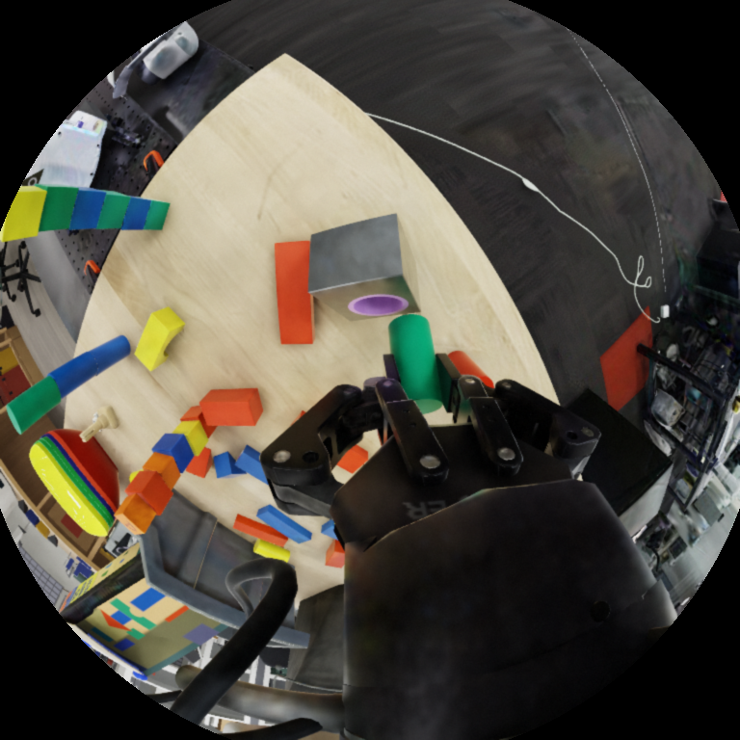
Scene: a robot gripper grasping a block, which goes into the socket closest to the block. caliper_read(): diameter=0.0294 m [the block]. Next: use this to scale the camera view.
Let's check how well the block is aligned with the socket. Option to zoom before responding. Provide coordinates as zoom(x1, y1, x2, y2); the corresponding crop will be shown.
zoom(330, 270, 480, 420)
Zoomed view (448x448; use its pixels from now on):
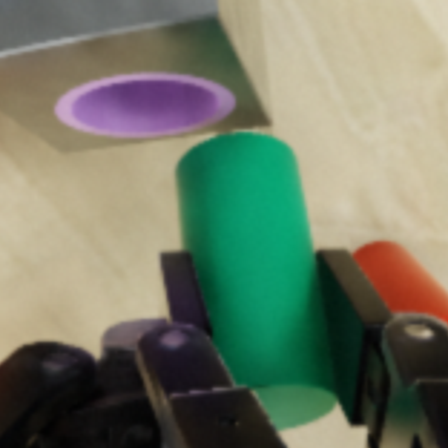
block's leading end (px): [236, 170]
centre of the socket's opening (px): [145, 108]
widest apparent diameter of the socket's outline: 150 px
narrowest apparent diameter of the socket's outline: 52 px
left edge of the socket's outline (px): [71, 113]
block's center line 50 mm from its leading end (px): [261, 367]
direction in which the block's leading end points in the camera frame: [-0.03, -0.89, 0.46]
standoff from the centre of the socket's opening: 0.94 cm
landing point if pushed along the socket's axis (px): [233, 132]
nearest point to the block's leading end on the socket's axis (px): [147, 149]

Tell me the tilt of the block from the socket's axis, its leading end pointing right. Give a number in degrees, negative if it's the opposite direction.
-2.1

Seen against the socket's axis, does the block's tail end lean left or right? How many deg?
right, 2.1 degrees

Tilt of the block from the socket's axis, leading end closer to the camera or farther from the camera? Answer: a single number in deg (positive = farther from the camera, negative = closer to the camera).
+20.3

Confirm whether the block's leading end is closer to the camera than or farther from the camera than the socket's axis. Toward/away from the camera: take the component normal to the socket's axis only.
farther

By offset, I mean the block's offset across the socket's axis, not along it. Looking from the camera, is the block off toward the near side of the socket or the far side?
Far side
